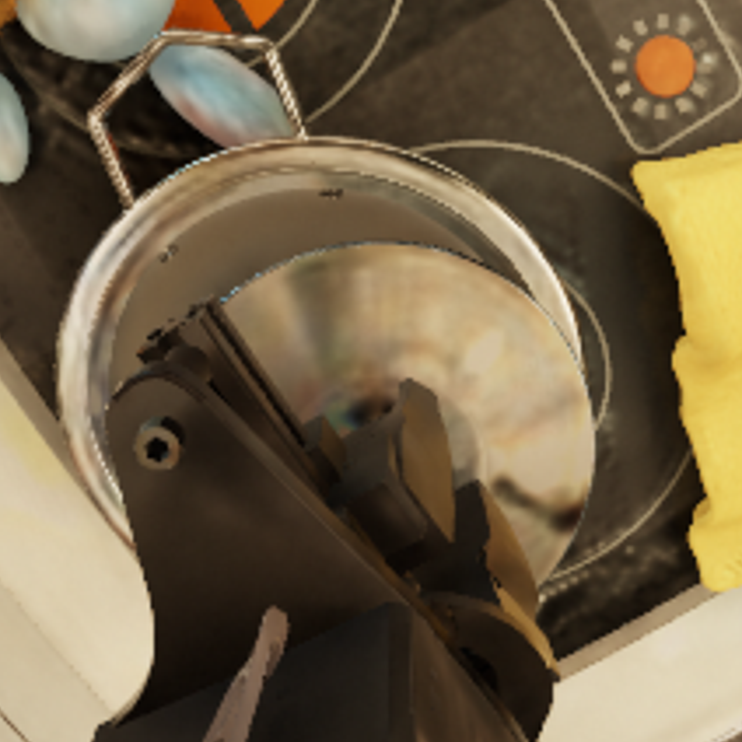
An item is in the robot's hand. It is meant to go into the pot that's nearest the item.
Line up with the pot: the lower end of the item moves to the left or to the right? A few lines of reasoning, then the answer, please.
Leading end at (376, 470), pot at (318, 407)
Gap along the axis ≈ 15.2 mm
Pushed straight in, it lands at (376, 436)
Its miss has a component of 60.1 px to the right
Scale that way ≈ 5.26 px/mm
Offset = 60.1 / 5.26 = 11.4 mm
So: left

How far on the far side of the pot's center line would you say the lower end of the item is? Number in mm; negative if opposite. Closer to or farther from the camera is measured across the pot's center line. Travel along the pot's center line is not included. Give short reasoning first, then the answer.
Leading end at (376, 470), pot at (318, 407)
Gap along the axis ≈ 15.2 mm
Pushed straight in, it lands at (376, 436)
Its miss has a component of 24.4 px further from the camera
Scale that way ≈ 4.79 px/mm
Offset = 24.4 / 4.79 = 5.1 mm
So: +5.1

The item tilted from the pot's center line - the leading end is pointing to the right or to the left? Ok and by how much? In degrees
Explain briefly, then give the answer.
Leading end at (376, 470)
10 mm back along its center line: (388, 489)
If it were straight, that would be at (376, 495)
The difference has a component of 10.8 px to the right
At about 5.91 px/mm, that's 10.8 / 5.91 = 1.8 mm
Its rear end leans asin(1.8 / 10) = 10° that way, so its leading end points to the left
So: 10 degrees left

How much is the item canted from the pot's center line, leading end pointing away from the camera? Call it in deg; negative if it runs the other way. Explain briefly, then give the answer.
Leading end at (376, 470)
10 mm back along its center line: (388, 489)
If it were straight, that would be at (376, 495)
The difference has a component of 6.0 px nearer to the camera
At about 5.2 px/mm, that's 6.0 / 5.2 = 1.2 mm
Its rear end leans asin(1.2 / 10) = 7° that way, so its leading end points further from the camera
So: +7
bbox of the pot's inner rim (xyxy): [90, 178, 550, 603]
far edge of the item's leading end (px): (367, 671)
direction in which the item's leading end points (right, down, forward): [-0.23, -0.06, 0.97]
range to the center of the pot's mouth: 20.8 cm
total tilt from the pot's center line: 13 degrees
